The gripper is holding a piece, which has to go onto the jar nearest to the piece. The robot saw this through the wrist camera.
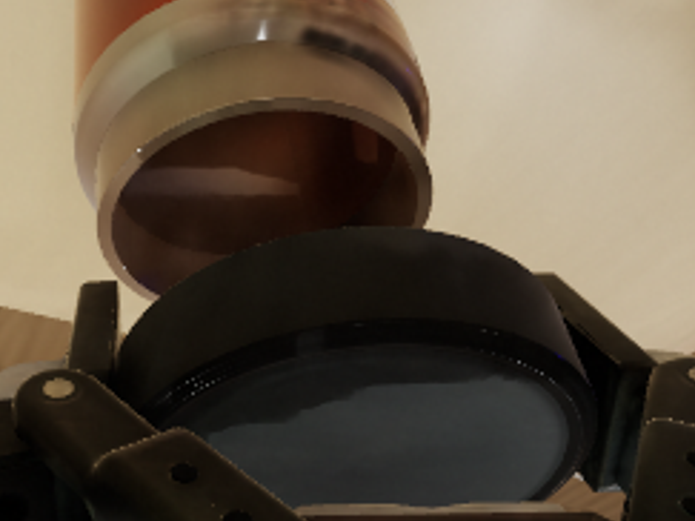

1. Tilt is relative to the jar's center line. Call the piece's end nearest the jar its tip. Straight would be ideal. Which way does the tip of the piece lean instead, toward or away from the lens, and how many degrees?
Away from the lens, 4°
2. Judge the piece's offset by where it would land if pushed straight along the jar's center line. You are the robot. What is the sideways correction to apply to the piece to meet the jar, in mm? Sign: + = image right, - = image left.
-6.7 mm
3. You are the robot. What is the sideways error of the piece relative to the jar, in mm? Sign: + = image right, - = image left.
+6.7 mm
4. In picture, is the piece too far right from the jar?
Yes
